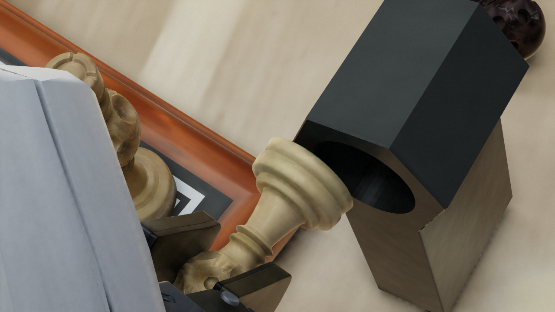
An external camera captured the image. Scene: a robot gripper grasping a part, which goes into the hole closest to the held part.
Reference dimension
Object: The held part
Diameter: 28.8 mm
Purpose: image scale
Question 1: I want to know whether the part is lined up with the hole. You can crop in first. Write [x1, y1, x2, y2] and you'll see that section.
[200, 20, 490, 310]
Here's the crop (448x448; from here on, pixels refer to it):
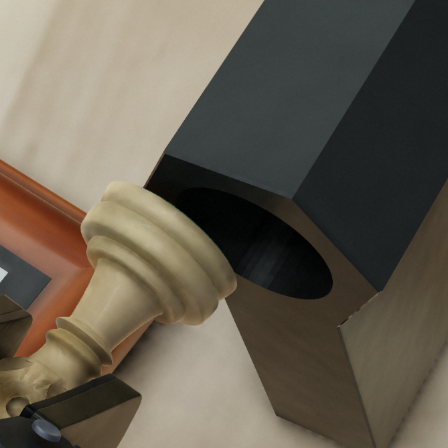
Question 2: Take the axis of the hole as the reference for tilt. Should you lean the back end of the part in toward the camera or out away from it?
toward
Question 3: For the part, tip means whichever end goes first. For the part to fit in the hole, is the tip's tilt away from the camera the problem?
No
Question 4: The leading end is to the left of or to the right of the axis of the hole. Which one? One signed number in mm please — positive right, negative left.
-13
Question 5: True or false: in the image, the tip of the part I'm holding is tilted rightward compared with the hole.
True
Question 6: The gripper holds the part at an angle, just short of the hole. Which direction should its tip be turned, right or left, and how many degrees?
Left, 7 degrees
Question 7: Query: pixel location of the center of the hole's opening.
[252, 244]
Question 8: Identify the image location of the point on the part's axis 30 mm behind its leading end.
[65, 364]
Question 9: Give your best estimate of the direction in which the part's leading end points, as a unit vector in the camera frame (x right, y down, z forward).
[0.62, -0.73, 0.29]
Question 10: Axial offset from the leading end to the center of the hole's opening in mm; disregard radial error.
6 mm
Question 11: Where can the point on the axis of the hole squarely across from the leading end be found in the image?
[235, 271]
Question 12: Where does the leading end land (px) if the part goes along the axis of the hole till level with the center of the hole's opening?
[190, 209]
